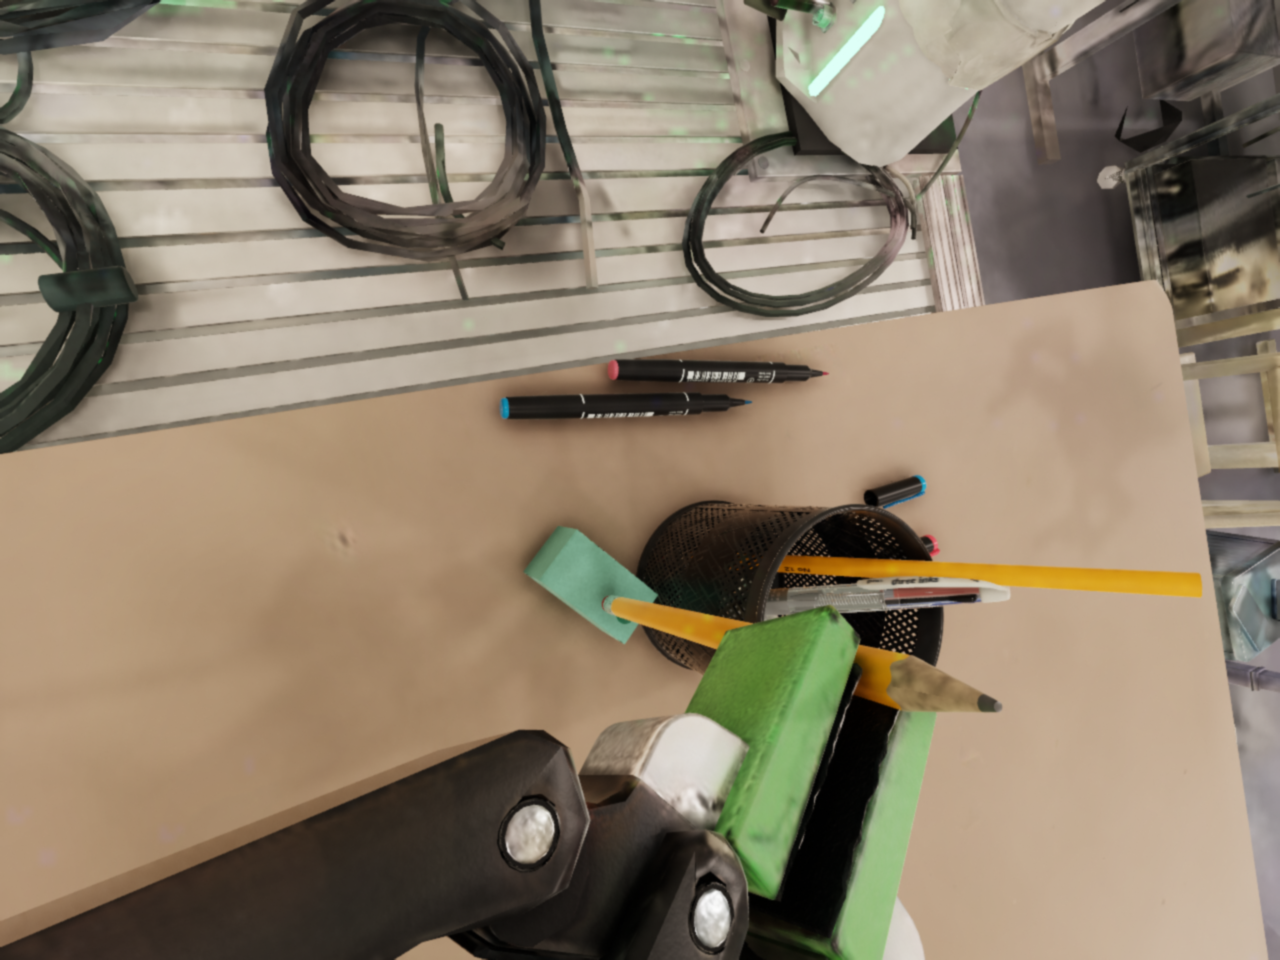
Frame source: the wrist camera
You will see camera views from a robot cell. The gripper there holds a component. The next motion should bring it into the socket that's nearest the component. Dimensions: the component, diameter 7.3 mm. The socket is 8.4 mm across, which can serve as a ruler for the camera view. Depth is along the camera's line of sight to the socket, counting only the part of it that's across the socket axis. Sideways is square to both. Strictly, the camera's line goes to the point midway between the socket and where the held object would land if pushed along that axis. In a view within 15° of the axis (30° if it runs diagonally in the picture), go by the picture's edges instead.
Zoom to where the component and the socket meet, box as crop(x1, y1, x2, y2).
crop(560, 550, 660, 650)
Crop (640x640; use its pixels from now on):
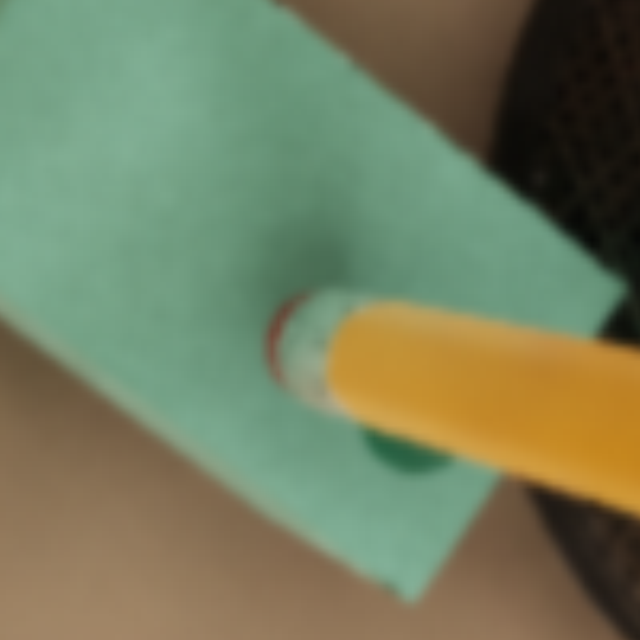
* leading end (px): [315, 345]
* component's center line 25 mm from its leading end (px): [422, 373]
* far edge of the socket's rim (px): [474, 434]
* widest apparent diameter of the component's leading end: 108 px
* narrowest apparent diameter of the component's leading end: 102 px
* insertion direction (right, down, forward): [-0.40, 0.02, 0.91]
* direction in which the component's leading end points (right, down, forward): [-0.29, 0.13, 0.95]
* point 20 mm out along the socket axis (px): [549, 470]
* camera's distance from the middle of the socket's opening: 25.2 cm
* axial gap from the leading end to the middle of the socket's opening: 2 mm
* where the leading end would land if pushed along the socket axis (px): [303, 339]
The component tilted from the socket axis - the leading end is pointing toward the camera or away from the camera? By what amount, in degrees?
9° away
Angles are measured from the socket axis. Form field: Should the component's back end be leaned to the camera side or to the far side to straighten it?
The back end should be leaned 9° to the far side.
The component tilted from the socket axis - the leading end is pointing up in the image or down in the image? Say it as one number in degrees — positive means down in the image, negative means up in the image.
3
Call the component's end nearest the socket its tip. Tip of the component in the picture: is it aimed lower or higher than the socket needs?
lower
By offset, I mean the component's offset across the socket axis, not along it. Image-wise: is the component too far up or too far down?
Too far up
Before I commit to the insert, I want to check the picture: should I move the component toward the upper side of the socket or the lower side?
Move it toward the lower side in the picture.
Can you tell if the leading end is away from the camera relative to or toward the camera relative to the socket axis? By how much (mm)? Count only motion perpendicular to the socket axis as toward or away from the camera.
9 mm toward
